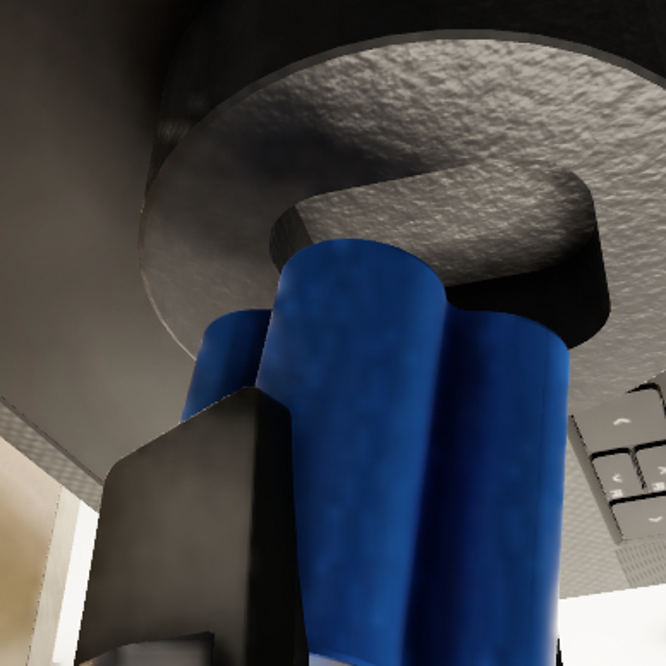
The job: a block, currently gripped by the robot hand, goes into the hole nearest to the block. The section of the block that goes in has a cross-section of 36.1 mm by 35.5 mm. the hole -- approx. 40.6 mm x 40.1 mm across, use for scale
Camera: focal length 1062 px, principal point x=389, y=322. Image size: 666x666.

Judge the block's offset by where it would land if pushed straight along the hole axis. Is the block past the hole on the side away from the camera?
No
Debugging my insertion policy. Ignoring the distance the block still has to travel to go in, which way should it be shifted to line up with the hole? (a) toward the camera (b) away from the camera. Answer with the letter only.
b
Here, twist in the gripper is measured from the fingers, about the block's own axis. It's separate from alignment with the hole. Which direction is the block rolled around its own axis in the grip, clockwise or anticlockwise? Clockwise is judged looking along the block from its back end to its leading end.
Anticlockwise
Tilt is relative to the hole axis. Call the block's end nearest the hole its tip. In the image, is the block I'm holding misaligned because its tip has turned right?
Yes
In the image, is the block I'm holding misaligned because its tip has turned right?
Yes
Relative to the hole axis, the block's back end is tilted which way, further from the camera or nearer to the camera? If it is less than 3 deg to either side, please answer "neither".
Further
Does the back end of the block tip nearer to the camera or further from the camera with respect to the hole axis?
Further
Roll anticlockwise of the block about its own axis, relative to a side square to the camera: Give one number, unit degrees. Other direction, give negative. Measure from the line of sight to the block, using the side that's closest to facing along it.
-31
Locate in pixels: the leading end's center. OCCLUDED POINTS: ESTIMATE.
x=381, y=351
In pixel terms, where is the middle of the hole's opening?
x=446, y=282
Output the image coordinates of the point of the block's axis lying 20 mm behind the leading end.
x=357, y=511
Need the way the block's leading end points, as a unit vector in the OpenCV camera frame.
[0.12, -0.83, 0.54]
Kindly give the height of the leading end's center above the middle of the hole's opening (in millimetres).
16.0
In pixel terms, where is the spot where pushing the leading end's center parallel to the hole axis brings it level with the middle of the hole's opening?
x=380, y=247
